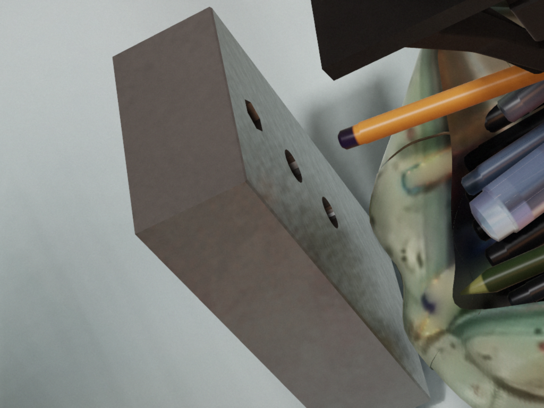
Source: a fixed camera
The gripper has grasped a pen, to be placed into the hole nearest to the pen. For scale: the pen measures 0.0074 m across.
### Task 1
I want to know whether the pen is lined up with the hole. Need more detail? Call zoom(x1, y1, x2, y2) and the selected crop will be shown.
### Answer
zoom(230, 60, 410, 240)
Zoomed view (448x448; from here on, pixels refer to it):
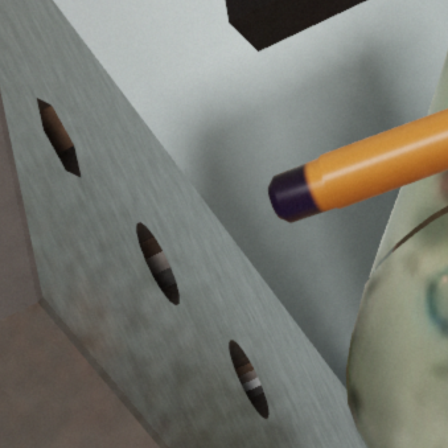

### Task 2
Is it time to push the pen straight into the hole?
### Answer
No. Tilt the pen's tail end 5° toward the top of the picture and 3° away from the viewer, pivoting on its leading end. Then guide it straight in.

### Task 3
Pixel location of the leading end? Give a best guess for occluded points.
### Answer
[274, 202]

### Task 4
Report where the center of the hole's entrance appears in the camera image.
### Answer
[158, 263]

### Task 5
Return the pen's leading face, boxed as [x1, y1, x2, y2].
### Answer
[264, 178, 284, 225]

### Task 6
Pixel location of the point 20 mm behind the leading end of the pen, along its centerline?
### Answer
[417, 150]

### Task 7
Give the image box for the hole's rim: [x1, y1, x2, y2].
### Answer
[136, 222, 179, 304]

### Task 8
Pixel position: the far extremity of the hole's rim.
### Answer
[167, 259]

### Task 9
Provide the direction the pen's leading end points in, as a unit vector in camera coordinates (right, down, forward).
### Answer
[-0.90, 0.32, 0.28]

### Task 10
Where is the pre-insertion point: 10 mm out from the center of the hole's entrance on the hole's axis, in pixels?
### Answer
[225, 231]

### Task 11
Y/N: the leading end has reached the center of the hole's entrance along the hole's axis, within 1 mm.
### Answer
no

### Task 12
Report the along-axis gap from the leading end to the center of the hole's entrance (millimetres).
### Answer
18 mm

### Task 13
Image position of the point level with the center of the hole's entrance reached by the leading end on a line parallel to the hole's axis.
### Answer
[155, 259]
